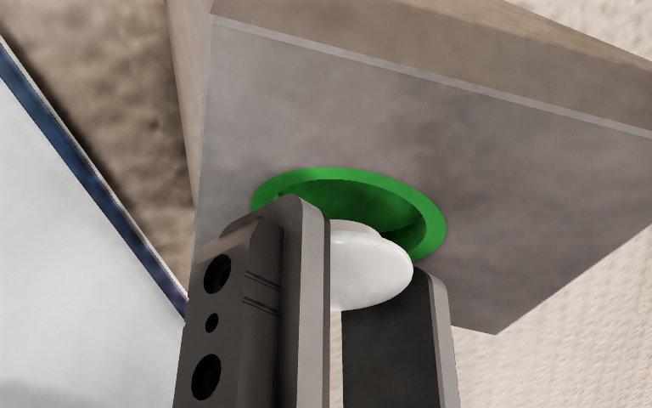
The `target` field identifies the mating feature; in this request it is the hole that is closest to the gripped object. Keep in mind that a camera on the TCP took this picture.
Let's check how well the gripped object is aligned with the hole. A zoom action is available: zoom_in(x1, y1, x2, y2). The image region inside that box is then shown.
zoom_in(60, 40, 400, 380)
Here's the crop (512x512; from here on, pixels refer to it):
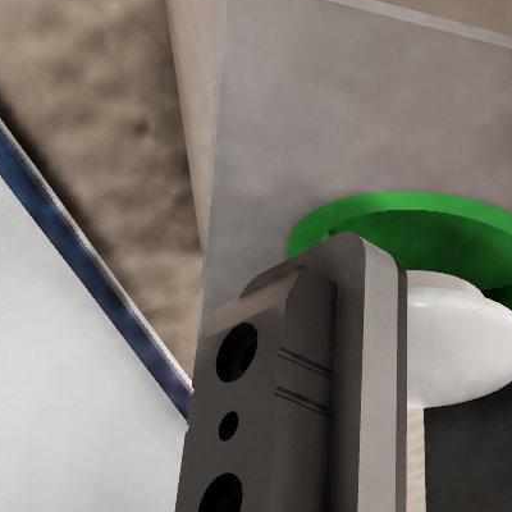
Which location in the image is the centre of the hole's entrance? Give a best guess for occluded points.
[432, 276]
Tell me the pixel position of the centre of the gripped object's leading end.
[411, 309]
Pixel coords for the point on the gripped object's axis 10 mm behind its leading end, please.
[413, 380]
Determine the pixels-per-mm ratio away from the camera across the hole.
3.8
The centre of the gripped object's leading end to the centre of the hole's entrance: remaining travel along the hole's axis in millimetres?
4.4 mm
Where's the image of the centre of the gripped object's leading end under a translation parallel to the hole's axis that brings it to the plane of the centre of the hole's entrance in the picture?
[416, 280]
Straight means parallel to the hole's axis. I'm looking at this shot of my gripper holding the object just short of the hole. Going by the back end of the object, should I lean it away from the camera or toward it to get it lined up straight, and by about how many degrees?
Away from the camera, 2.8°
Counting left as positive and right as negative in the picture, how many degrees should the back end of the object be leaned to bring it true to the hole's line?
9.0°
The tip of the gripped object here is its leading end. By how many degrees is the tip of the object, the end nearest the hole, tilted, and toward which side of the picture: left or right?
9.0° to the left
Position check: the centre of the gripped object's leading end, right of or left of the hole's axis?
left
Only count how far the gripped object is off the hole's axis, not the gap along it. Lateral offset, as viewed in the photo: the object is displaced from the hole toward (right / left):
Left
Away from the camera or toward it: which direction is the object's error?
Away from the camera.
